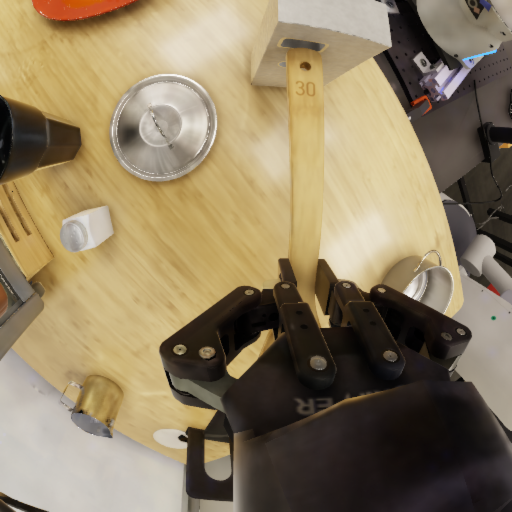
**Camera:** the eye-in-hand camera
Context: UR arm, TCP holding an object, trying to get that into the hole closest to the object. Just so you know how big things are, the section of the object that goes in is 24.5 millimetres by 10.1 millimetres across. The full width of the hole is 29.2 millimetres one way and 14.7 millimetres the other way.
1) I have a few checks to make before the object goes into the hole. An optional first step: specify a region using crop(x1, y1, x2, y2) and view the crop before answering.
crop(210, 0, 380, 170)
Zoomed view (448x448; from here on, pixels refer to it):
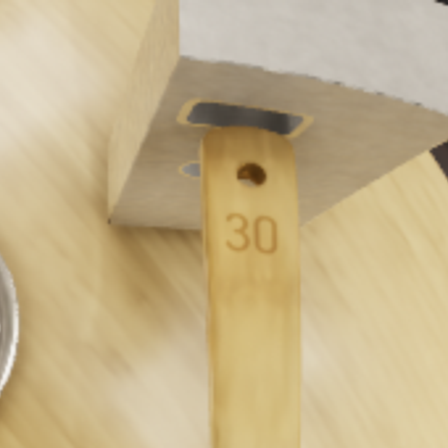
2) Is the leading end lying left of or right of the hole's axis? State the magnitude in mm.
0.0 mm
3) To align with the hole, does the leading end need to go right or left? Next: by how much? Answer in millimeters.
0.0 mm
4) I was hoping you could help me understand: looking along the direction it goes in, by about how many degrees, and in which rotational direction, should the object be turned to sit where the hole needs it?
7° clockwise
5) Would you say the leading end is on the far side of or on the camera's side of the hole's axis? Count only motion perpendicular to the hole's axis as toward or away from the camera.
far side
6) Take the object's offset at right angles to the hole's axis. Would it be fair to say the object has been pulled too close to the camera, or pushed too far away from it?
pushed
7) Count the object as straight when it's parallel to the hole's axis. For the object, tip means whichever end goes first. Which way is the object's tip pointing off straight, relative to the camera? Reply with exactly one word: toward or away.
away
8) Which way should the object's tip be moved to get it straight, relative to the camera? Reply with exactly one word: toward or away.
toward
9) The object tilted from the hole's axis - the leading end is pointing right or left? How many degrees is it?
1° left
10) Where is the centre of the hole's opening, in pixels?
[244, 118]
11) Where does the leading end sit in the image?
[245, 132]
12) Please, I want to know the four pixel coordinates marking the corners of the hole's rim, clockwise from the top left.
[196, 100], [307, 117], [287, 136], [183, 122]
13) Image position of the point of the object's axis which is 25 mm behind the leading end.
[248, 208]
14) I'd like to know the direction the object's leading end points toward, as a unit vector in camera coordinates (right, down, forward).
[0.01, -0.98, -0.22]
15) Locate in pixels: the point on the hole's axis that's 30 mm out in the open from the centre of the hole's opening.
[246, 217]
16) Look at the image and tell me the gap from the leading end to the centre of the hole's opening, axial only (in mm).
2.5
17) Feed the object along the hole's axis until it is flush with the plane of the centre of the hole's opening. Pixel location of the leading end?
[245, 124]
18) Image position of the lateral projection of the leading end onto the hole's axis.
[245, 126]
